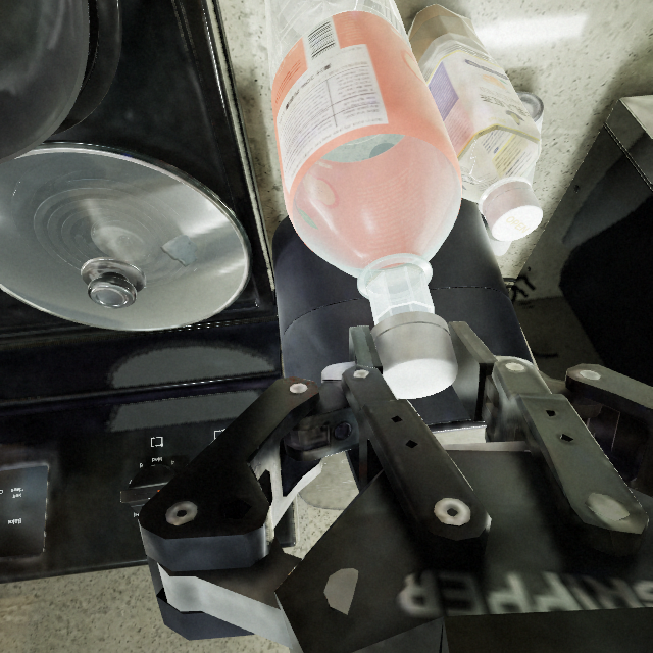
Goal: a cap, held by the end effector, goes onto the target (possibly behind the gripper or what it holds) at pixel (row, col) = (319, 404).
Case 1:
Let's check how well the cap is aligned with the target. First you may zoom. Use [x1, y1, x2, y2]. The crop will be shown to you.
[340, 260, 510, 430]
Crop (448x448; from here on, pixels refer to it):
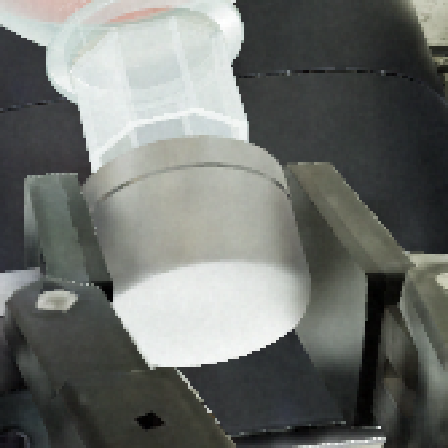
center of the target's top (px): (169, 156)
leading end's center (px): (178, 199)
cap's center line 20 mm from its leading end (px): (203, 317)
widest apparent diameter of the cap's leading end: 213 px
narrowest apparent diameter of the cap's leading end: 118 px
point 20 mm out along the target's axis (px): (197, 272)
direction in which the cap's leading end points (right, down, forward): [-0.06, -0.80, 0.60]
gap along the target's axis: 9 mm
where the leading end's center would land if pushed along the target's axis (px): (165, 148)
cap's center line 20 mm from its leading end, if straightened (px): (207, 322)
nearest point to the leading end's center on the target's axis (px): (182, 207)

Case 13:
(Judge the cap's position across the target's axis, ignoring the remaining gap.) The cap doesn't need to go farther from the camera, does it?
Yes, it does.

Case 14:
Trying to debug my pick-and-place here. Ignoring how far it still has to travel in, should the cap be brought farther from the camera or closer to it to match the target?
Farther

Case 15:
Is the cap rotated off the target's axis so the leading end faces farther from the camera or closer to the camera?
farther

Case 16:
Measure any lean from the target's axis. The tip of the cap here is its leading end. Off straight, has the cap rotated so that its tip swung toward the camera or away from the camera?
Away from the camera
